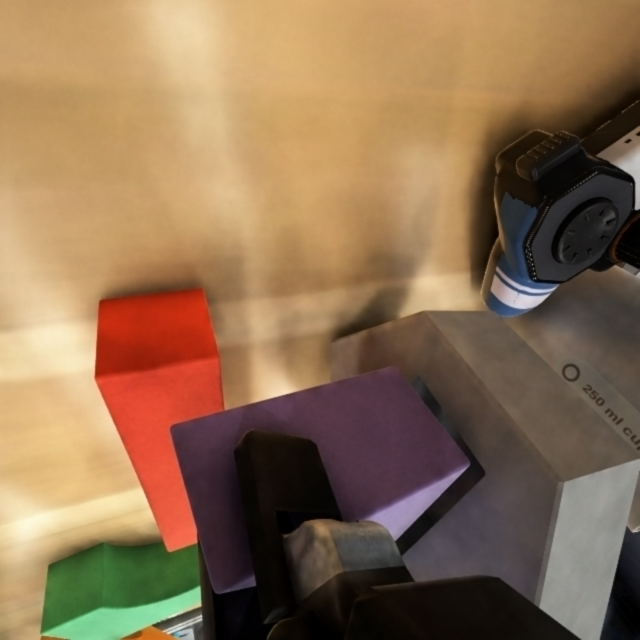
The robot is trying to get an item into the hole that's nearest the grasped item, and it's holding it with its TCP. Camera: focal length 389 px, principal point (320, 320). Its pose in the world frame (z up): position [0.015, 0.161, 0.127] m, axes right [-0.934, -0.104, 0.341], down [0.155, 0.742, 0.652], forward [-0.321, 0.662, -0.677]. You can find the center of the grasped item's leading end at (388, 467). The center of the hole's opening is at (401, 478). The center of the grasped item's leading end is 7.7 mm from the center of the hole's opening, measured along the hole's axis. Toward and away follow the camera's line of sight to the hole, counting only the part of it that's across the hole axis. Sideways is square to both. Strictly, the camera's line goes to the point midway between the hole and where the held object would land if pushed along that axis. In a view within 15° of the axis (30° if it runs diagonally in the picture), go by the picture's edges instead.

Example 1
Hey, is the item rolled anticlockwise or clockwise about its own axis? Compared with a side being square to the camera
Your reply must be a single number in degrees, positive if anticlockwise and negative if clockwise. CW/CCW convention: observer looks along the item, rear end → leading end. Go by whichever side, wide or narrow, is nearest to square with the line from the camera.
17
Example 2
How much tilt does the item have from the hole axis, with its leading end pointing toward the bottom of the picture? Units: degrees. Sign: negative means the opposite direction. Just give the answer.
-9
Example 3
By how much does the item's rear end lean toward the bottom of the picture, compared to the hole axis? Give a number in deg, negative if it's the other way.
9
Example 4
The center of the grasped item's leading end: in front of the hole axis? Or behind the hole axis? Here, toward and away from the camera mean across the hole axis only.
in front
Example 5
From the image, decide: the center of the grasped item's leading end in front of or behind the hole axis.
in front
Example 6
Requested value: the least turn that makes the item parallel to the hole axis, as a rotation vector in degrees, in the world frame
[2, 8, -3]
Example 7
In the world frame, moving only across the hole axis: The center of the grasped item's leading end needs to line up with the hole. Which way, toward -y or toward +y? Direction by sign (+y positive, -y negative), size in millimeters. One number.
6
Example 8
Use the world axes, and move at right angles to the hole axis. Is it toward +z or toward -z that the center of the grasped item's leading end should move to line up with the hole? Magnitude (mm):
+z, 3 mm
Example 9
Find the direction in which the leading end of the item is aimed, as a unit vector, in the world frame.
[-0.98, 0.14, -0.14]
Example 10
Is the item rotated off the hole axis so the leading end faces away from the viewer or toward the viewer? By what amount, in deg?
0°
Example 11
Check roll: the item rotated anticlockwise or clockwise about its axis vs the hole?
clockwise
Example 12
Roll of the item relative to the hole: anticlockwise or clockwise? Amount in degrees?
clockwise, 2°
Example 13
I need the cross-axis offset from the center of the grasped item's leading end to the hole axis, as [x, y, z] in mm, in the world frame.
[1.1, 5.7, 2.5]
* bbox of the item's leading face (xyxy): [335, 363, 474, 556]
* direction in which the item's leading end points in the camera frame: [0.85, -0.14, 0.50]
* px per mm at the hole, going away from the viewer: 1.5
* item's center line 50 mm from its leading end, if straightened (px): (258, 495)
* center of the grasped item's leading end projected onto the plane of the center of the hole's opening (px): (404, 464)
